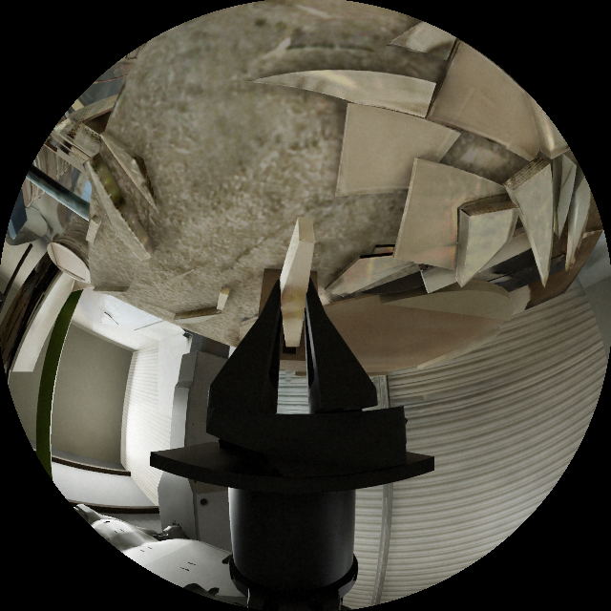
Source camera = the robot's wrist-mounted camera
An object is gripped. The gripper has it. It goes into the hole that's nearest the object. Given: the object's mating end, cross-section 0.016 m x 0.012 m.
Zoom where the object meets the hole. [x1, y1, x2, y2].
[230, 280, 330, 380]
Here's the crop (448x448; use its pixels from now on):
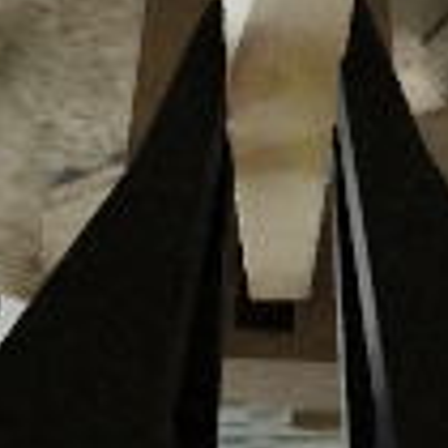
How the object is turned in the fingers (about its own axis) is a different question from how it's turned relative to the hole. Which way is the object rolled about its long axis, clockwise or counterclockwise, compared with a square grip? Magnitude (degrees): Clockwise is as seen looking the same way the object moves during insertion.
2° counterclockwise
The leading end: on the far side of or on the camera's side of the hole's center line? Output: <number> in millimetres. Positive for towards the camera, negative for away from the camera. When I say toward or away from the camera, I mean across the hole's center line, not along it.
-5.0
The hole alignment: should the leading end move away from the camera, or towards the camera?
Towards
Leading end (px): (278, 262)
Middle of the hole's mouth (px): (266, 288)
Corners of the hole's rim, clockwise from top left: (235, 246), (300, 249), (299, 332), (231, 329)
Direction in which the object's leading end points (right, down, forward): [-0.07, 0.51, 0.86]
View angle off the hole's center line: 18°
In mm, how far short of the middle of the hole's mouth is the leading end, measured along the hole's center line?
Hard to tell at this size: about 0 to 17 mm. A closer look would help.
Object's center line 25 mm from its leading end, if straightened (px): (282, 211)
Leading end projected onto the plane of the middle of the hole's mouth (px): (278, 265)
